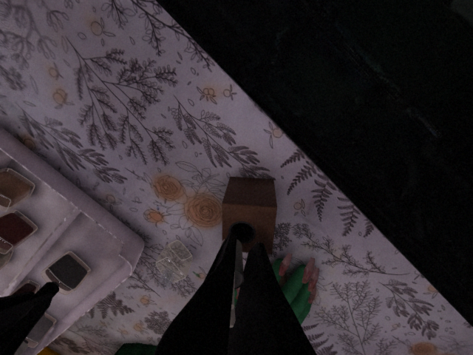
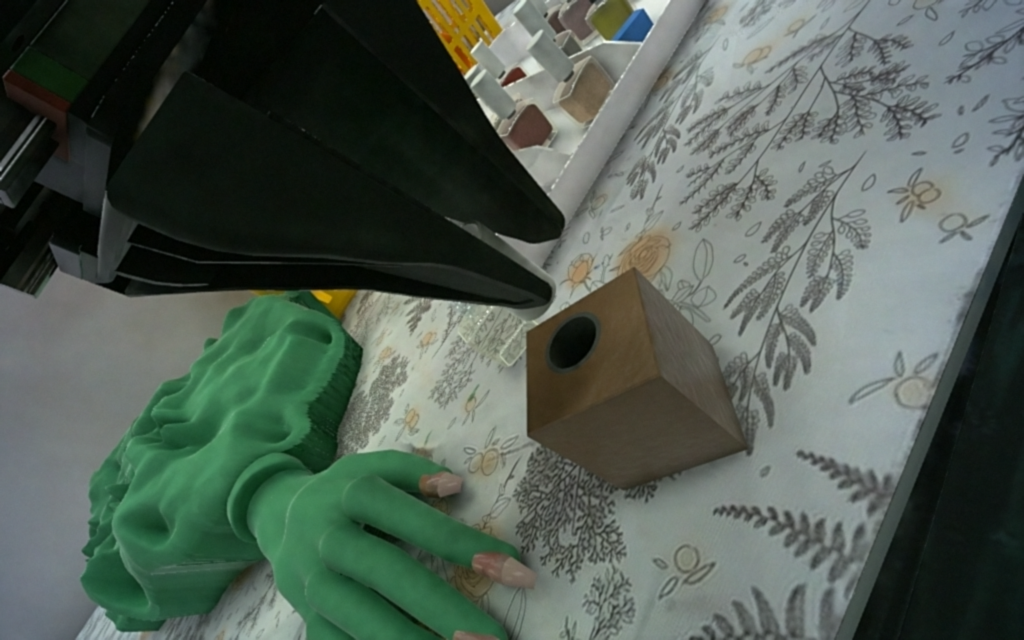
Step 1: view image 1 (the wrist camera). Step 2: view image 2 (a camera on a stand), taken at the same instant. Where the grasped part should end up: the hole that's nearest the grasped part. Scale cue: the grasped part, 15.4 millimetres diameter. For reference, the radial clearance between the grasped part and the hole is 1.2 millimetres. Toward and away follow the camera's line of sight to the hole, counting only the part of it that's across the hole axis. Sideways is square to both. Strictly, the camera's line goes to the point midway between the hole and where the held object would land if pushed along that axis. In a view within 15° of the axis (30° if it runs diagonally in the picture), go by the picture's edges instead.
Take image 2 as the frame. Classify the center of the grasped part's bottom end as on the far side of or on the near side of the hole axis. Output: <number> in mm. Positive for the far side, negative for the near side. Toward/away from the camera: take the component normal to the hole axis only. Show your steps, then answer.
Image 2: leading end at (537, 298), hole at (571, 342)
Image 1: leading end at (230, 245), hole at (242, 232)
Let g be the gap along the axis, d the offset away from image 2's camera, and s the offset downward in image 2
s ≈ -3.8 mm
In image 2 it looks 15.8 mm out along the axis: 0.78 g + 0.62 d + 0.01 s = 15.8
In image 1 it looks -6.7 mm across the axis (right is positive): -0.8 d + 0.6 s = -6.7
Solving: g = 15.9 mm, d = 5.5 mm
Answer: +5.5
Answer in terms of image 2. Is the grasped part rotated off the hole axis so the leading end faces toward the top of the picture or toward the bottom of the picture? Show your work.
Leading end at (537, 298)
10 mm back along its center line: (514, 282)
If it were straight, that would be at (513, 280)
The difference has a component of 1.9 px toward the bottom of the picture
At about 3.55 px/mm, that's 1.9 / 3.55 = 0.5 mm
Its rear end leans asin(0.5 / 10) = 3° that way, so its leading end points toward the top of the picture
Answer: up
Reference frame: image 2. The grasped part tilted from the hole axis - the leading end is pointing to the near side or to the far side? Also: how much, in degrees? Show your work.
If it were straight, the grasped part would be seen about 58° from end-on
It's seen about 52° from end-on
Its rear end leans 58 - 52 = 6° to the near side, so its leading end points to the far side
Answer: far side, 6°
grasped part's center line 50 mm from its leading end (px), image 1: (230, 311)
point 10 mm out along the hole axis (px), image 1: (241, 241)
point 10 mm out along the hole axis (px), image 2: (550, 325)
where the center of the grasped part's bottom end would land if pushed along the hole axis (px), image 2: (570, 325)
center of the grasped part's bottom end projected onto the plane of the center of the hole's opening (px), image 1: (233, 232)
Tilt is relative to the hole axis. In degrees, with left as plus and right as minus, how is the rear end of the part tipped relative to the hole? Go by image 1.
-7°
